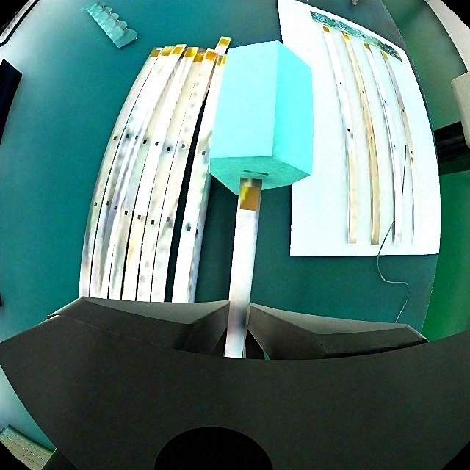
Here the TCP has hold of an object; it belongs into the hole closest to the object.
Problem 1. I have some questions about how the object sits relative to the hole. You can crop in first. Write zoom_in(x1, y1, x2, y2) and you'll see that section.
zoom_in(210, 140, 310, 240)
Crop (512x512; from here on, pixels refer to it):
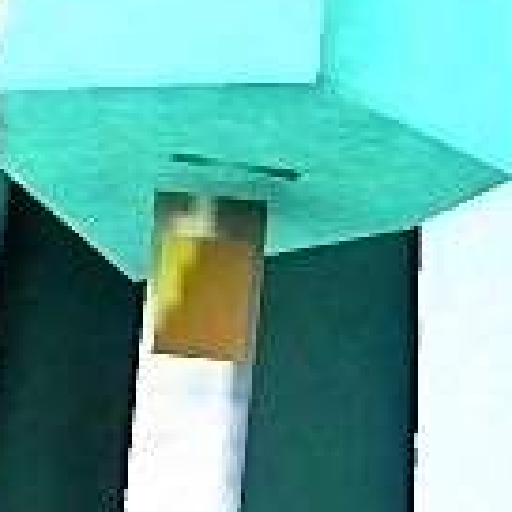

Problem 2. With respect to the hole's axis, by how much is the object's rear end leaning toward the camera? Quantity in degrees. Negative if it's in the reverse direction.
-5

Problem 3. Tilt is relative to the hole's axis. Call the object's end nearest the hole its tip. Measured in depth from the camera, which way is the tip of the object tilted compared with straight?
Toward the camera

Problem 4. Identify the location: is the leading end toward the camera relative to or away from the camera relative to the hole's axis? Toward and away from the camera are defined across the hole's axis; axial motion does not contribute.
away

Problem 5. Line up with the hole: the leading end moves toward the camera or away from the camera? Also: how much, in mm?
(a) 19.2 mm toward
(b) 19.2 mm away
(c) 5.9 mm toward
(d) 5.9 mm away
c

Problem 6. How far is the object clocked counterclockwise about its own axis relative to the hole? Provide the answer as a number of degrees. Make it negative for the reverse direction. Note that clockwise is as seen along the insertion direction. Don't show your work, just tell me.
6

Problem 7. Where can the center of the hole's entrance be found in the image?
(238, 166)

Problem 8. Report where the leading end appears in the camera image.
(211, 196)

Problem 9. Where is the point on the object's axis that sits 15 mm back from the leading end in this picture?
(194, 383)

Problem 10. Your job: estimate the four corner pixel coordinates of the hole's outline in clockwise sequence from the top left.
(174, 152), (307, 173), (298, 180), (169, 160)

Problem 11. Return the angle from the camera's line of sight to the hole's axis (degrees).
75°

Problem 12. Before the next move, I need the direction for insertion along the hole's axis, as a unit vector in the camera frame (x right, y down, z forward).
[0.11, -0.99, -0.03]

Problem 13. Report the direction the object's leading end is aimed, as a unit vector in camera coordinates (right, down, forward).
[0.09, -0.99, -0.12]

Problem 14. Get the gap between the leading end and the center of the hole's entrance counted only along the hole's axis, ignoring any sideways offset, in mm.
1.1 mm

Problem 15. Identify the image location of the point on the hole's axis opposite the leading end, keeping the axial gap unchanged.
(236, 181)

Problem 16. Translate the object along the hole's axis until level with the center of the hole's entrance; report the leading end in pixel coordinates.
(213, 182)
